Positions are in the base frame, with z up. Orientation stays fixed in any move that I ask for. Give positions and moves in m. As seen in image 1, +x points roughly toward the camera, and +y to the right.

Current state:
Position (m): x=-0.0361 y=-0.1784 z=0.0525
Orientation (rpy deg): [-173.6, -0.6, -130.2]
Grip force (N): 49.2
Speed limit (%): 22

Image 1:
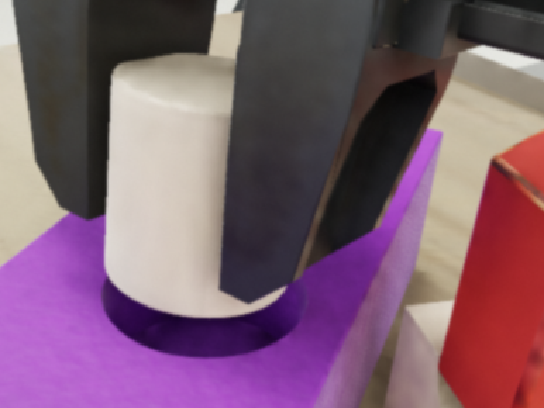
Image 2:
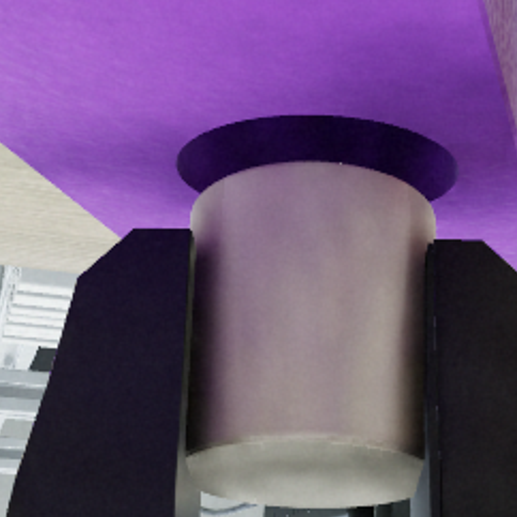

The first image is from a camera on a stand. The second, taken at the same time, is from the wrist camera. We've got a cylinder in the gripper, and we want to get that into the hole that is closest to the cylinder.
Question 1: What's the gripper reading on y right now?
-0.1784
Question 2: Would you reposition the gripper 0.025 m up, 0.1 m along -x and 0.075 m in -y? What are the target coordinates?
x=-0.1361 y=-0.2534 z=0.0775
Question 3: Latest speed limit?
22%
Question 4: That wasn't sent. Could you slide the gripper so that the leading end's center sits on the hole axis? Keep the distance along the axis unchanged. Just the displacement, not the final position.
x=-0.0012 y=0.0014 z=0.0000
